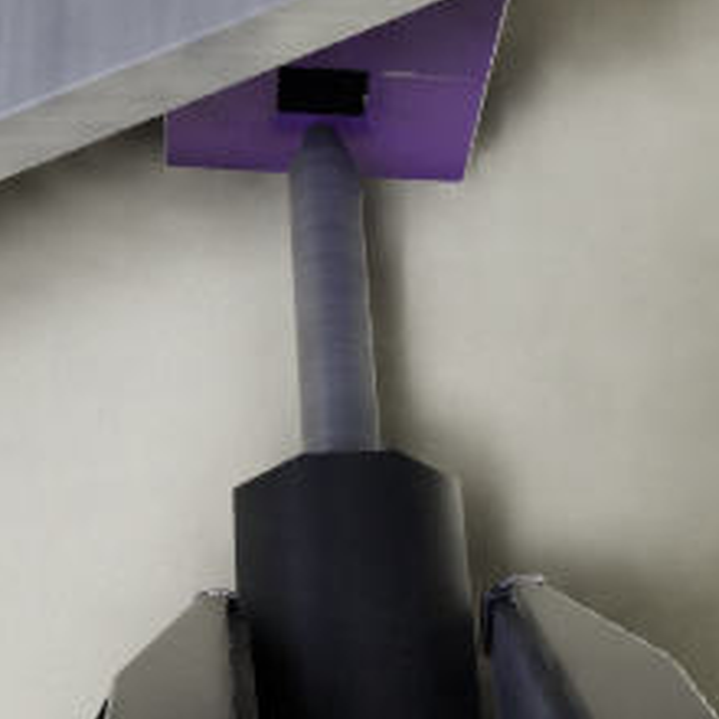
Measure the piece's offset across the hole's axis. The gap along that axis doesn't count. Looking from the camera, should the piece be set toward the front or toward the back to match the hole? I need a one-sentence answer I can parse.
It should be set toward the front.
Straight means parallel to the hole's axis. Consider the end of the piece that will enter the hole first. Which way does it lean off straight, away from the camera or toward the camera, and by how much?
Away from the camera, 6°
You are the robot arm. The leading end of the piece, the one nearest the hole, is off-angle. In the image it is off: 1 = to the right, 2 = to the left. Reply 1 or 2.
2
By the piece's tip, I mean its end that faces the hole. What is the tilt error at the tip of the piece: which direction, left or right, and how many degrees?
Left, 5°
